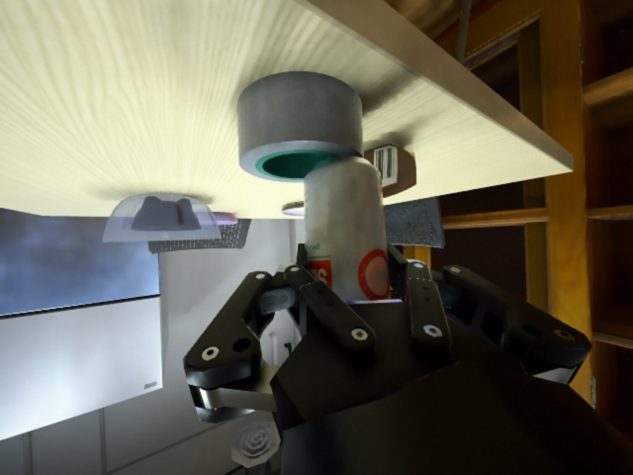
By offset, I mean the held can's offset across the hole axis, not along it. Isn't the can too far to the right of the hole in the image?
Yes

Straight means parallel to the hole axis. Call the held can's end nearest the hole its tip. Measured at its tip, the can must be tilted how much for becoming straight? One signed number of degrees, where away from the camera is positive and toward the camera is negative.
-8°
